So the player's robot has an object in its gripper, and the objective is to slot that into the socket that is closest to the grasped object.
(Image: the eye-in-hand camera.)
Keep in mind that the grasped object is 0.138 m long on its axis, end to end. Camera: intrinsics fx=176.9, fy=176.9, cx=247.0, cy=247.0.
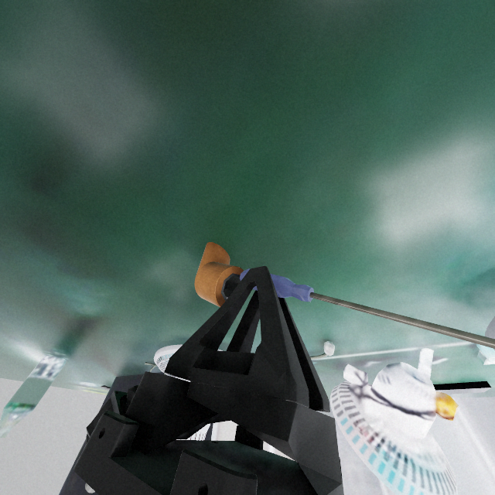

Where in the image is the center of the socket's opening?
(233, 287)
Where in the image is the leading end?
(243, 276)
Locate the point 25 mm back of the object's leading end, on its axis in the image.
(267, 283)
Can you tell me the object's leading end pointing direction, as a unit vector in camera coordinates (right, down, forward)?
[-0.72, -0.07, 0.69]
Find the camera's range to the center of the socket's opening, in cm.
14.7 cm
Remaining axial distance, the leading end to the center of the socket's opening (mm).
2.0 mm
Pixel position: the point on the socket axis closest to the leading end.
(234, 288)
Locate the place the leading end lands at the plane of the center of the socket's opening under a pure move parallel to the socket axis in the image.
(242, 276)
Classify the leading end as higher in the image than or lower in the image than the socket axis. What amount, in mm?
11.1 mm higher
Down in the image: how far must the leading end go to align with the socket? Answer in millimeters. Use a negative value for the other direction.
+11.1
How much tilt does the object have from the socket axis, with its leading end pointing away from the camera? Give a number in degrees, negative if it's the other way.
-1
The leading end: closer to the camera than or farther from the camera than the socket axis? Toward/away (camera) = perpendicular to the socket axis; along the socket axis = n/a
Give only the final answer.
Farther
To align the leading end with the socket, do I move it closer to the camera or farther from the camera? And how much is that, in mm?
6.2 mm closer
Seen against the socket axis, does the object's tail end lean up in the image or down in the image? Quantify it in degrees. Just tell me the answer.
0 degrees
